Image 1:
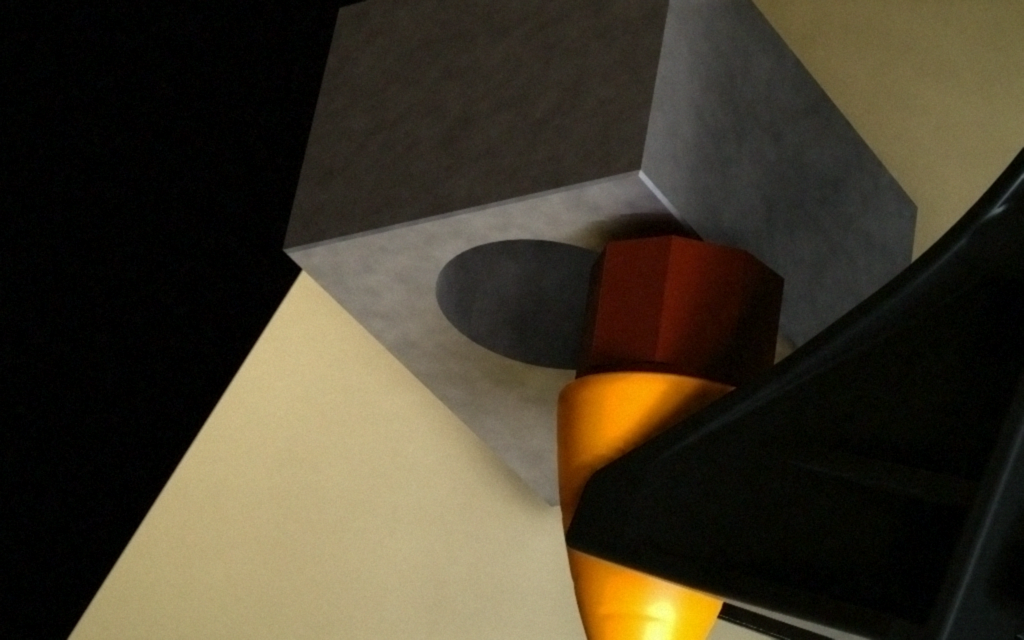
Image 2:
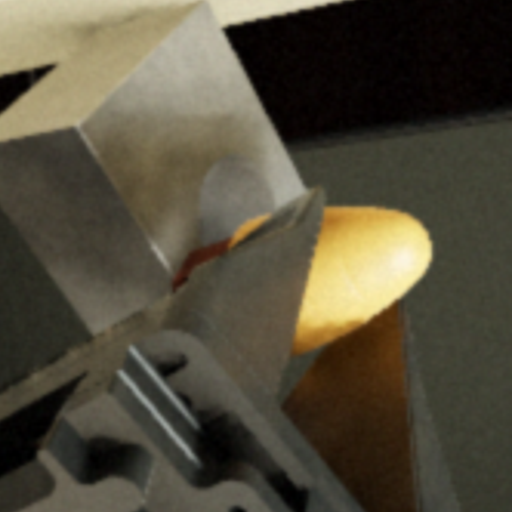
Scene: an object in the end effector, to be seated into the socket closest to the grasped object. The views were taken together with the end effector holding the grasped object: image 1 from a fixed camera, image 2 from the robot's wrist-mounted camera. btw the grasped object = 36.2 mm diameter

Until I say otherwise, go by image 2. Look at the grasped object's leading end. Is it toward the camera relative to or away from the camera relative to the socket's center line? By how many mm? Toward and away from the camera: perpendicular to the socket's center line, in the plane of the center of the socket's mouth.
18.6 mm toward

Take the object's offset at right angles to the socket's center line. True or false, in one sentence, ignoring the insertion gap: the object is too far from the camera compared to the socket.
False, it is not too far from the camera.

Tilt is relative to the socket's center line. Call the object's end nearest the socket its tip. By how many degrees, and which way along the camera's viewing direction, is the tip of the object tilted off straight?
4° away from the camera

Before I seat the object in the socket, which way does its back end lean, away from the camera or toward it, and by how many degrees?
Toward the camera, by 4 degrees.

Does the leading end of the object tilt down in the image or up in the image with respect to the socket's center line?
down

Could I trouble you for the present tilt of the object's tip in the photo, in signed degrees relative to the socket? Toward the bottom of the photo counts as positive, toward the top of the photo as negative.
+13°

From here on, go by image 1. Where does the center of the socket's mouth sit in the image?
[550, 306]

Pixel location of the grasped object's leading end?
[687, 270]

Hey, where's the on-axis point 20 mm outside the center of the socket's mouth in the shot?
[532, 406]

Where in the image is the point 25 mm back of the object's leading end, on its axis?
[669, 416]

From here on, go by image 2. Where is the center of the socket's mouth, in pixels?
[239, 217]

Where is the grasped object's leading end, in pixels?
[211, 304]

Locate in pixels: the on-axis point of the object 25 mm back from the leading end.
[277, 283]

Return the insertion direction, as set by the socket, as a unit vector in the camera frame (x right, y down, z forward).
[-0.77, 0.15, 0.63]

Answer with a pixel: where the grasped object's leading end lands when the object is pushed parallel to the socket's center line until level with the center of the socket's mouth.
[202, 304]

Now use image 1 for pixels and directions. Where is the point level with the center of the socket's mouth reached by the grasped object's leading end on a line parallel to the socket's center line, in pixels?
[690, 254]

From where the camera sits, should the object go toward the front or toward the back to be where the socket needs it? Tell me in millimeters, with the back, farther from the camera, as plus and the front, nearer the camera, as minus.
+22.8 mm

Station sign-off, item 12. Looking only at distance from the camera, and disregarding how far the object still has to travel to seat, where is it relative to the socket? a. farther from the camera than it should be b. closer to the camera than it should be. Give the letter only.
b

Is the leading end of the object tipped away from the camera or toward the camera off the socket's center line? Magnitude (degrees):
14° toward

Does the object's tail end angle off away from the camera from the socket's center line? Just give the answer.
yes
